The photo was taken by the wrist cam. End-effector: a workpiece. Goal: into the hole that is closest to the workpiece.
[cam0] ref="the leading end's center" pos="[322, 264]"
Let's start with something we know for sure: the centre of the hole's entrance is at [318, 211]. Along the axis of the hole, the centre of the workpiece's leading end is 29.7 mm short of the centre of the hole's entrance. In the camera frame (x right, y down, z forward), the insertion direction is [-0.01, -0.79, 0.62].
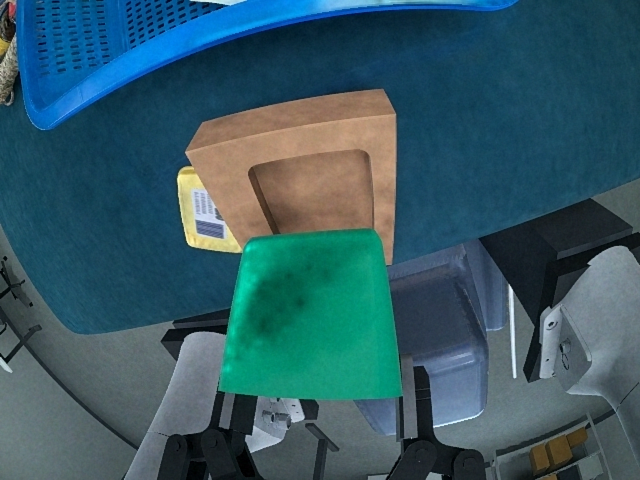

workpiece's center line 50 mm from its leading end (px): [321, 363]
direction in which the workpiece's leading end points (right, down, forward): [0.01, -0.87, 0.49]
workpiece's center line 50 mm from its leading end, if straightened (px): [324, 360]
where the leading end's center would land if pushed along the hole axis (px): [321, 221]

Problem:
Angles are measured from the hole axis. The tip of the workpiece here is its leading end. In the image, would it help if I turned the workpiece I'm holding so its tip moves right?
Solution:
No

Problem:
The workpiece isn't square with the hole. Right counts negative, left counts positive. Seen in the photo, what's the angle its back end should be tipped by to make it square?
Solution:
-2°

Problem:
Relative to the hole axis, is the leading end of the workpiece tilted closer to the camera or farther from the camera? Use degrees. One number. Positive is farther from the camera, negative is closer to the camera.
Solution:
-9

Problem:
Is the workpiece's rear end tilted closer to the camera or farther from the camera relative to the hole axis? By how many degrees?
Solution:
farther, 9°

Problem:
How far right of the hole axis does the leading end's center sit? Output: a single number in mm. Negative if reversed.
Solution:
+1.4

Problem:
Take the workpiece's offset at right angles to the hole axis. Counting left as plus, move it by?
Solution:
1.4 mm

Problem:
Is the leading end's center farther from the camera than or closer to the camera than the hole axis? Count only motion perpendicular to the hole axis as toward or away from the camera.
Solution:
farther

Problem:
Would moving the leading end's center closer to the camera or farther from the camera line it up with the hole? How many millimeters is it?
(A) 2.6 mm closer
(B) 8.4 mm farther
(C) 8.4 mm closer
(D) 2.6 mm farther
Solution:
C
